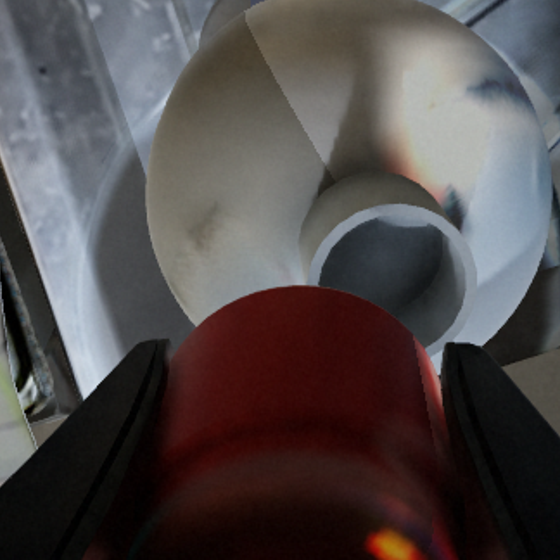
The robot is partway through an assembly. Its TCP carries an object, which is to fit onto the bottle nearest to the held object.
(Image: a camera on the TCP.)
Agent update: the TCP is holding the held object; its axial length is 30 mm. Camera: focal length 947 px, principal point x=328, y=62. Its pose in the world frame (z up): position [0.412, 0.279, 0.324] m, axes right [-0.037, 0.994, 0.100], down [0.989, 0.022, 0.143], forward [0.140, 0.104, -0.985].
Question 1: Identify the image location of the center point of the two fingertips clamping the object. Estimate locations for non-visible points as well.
x=301, y=398

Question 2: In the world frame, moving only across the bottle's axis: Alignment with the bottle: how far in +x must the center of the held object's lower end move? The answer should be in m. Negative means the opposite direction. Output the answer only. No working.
-0.0019

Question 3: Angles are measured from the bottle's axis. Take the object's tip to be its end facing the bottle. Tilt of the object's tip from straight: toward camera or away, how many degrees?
Toward, 3.1°

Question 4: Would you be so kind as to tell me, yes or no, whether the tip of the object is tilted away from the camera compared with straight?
No

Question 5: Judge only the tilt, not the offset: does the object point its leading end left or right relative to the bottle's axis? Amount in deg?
6.2 deg right

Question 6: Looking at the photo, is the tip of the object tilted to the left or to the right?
To the right.

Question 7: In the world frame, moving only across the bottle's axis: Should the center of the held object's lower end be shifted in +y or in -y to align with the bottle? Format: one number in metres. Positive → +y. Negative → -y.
0.0137

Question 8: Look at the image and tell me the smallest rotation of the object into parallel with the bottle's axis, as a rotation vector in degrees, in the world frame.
[-5, -5, 0]

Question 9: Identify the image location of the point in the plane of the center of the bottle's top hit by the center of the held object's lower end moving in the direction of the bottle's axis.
x=286, y=301

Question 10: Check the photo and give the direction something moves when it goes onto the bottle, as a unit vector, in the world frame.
[0.00, 0.00, -1.00]

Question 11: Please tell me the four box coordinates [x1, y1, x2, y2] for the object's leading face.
[161, 279, 440, 528]

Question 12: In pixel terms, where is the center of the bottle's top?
x=392, y=287

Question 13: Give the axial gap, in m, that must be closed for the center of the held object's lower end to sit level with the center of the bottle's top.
0.0272 m

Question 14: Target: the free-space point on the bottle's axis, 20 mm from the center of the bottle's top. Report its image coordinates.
x=423, y=356

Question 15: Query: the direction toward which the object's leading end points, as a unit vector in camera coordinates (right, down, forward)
[-0.01, -0.22, 0.97]

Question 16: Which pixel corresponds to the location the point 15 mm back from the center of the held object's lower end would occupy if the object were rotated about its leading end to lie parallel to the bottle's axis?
x=314, y=496

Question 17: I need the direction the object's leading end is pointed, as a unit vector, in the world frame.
[-0.08, 0.09, -0.99]

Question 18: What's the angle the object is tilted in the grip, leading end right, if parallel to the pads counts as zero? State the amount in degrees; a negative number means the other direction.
0.1

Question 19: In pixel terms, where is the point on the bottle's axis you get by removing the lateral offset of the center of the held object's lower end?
x=437, y=388

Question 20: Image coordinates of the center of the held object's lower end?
x=301, y=407

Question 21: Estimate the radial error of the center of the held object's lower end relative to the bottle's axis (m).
0.0139
